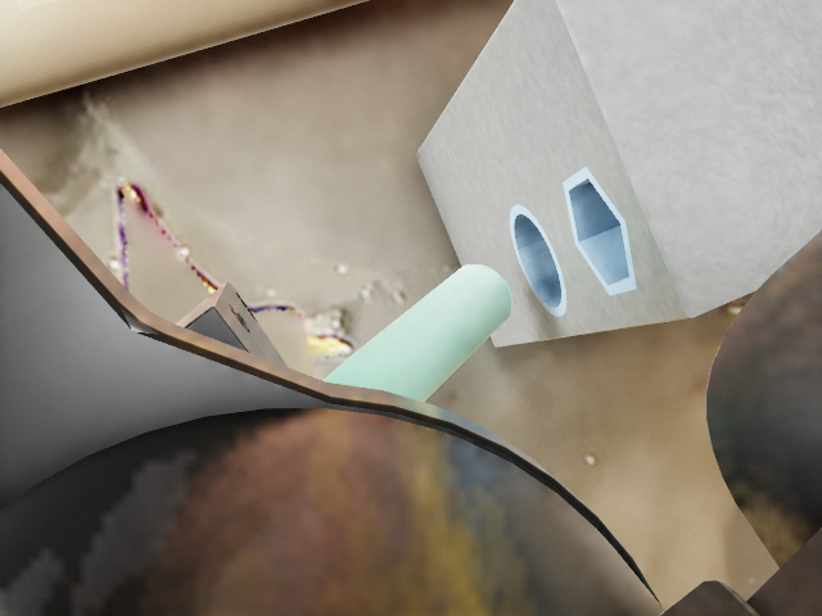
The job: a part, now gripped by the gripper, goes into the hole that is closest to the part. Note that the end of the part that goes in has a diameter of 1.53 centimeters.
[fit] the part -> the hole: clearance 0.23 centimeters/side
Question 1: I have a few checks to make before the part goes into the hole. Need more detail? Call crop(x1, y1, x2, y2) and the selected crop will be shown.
crop(280, 80, 620, 420)
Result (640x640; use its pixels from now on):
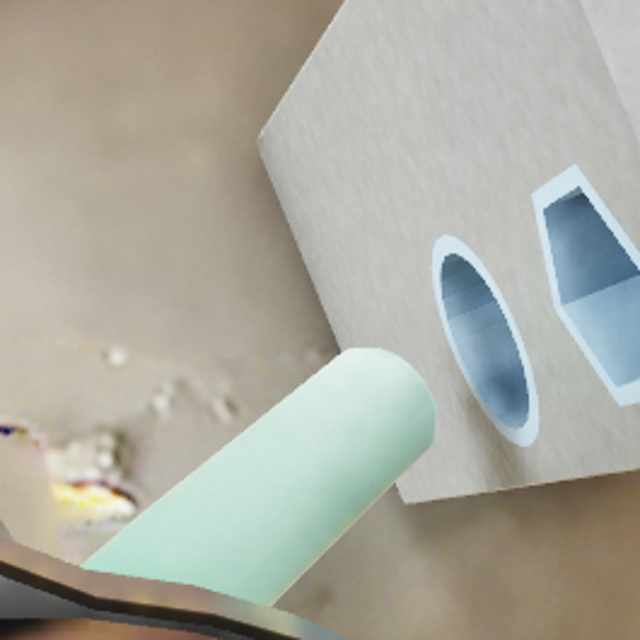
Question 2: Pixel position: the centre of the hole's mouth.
(483, 341)
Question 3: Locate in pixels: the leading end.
(406, 382)
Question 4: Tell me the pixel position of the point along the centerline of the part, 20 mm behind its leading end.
(279, 494)
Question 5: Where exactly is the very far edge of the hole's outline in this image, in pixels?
(458, 352)
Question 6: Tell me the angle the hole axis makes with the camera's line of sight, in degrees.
73°
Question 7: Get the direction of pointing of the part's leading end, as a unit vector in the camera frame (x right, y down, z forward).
[0.70, -0.59, 0.40]
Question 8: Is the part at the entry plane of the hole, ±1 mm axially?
no
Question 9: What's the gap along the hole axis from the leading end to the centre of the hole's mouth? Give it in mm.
8.0 mm
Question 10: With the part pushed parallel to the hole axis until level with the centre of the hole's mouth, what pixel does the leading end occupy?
(472, 355)
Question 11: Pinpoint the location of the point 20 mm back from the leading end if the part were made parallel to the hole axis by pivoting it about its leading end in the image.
(238, 451)
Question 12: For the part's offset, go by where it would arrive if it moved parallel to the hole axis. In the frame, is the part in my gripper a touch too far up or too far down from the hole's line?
down
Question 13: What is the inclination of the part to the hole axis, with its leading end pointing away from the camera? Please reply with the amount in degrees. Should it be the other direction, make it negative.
15
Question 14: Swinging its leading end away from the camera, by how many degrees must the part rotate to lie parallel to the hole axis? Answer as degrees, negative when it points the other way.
-15
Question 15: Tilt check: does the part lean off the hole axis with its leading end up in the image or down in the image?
up
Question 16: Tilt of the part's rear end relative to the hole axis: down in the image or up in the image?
down
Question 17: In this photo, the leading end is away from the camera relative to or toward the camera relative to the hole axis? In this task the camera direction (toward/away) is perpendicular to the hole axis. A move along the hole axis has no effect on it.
away
